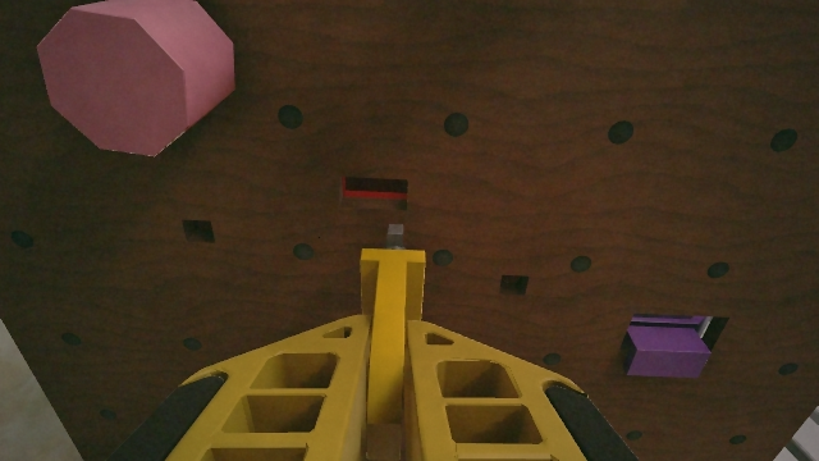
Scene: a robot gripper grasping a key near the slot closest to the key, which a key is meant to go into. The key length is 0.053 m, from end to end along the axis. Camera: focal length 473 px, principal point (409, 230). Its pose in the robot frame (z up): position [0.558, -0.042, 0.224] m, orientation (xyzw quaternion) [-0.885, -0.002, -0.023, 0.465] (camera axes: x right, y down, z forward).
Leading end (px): (395, 248)
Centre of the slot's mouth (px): (373, 193)
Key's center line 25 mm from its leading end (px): (390, 320)
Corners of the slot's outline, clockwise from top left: (338, 177), (408, 180), (407, 209), (339, 206)
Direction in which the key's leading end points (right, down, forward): [0.01, -0.60, 0.80]
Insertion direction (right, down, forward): [0.01, -0.55, 0.84]
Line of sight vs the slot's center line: 29°
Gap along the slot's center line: 9.3 mm
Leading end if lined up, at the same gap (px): (370, 211)
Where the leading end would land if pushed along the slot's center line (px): (396, 228)

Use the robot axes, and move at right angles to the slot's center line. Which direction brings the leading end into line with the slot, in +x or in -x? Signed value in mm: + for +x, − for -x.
-6.4

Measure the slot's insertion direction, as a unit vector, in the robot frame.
[0.03, 1.00, -0.02]

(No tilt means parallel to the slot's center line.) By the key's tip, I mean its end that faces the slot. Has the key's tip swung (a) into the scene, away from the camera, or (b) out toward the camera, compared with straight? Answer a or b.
b

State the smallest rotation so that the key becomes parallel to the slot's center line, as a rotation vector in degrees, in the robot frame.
[-4, 0, 0]

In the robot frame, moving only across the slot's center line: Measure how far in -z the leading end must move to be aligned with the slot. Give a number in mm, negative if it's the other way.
-10.8

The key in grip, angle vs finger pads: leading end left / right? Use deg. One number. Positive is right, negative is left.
1

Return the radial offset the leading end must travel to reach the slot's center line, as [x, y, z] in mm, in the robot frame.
[-6.4, 0.4, 10.8]

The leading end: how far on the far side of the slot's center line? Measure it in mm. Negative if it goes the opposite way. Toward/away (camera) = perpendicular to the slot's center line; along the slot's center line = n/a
10.2

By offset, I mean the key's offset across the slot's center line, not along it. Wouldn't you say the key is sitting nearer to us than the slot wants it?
No
